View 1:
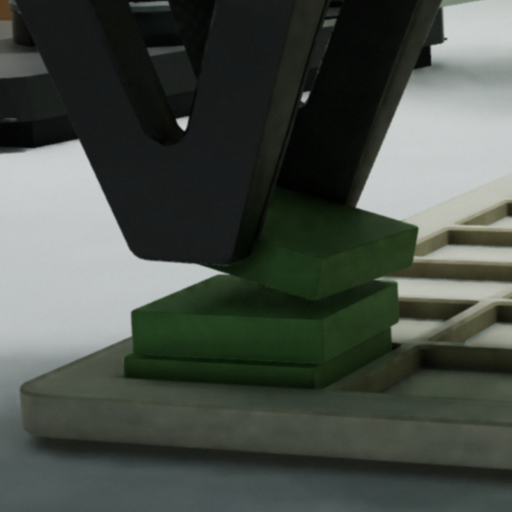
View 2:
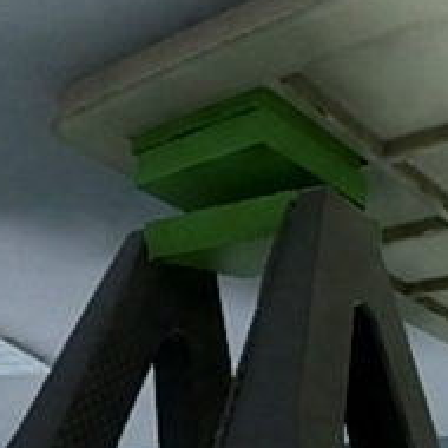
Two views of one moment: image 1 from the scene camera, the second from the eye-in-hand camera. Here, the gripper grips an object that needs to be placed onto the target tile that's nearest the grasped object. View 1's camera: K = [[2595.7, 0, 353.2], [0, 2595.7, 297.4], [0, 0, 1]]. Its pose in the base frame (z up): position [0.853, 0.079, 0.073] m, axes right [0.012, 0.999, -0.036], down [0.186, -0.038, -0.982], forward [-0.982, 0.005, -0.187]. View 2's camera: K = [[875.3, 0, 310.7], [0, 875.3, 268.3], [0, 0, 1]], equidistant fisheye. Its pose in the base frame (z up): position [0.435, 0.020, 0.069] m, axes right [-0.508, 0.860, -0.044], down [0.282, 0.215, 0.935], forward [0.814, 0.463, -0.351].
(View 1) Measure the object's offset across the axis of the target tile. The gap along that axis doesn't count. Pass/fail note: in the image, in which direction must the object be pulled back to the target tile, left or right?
Left
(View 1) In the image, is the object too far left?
No
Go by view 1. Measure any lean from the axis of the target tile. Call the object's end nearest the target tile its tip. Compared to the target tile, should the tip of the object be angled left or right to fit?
Right.
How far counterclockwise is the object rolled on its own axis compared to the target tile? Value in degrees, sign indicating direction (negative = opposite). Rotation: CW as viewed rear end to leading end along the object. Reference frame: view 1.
-7
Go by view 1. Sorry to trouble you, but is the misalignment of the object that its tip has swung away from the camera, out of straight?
Yes
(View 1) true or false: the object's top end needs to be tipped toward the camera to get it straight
false
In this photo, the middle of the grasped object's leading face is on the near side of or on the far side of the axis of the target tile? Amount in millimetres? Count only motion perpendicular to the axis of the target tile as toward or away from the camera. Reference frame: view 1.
2.5 mm to the far side
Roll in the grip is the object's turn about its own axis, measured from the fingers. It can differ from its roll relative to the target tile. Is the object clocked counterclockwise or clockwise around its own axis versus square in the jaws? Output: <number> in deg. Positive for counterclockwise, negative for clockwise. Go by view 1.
-2
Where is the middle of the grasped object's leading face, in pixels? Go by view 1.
(277, 256)
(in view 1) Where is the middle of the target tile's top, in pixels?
(266, 295)
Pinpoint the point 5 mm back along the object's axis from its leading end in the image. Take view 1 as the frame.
(283, 217)
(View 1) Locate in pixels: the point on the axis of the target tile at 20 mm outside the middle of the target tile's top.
(259, 132)
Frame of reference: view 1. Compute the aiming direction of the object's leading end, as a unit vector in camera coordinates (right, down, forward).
[-0.16, 0.95, 0.28]
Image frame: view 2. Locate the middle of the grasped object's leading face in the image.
(265, 221)
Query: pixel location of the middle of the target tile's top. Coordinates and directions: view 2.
(250, 198)
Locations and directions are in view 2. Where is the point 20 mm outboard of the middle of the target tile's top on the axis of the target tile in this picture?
(240, 328)
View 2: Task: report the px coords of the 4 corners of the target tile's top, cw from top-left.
(129, 186), (262, 140), (369, 210), (241, 243)
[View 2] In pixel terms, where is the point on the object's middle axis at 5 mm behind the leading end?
(267, 255)
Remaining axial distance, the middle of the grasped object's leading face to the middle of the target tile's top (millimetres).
4.3 mm
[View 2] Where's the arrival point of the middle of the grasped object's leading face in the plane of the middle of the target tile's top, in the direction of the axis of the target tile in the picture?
(267, 194)
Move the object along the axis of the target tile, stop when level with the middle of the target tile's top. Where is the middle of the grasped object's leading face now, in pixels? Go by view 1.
(279, 290)
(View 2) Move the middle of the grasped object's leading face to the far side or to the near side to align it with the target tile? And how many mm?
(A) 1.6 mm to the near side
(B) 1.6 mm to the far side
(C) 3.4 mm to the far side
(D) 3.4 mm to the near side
B
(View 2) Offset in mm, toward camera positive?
1.6 mm
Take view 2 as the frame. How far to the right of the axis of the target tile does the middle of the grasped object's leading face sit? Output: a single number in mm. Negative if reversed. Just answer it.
2.4
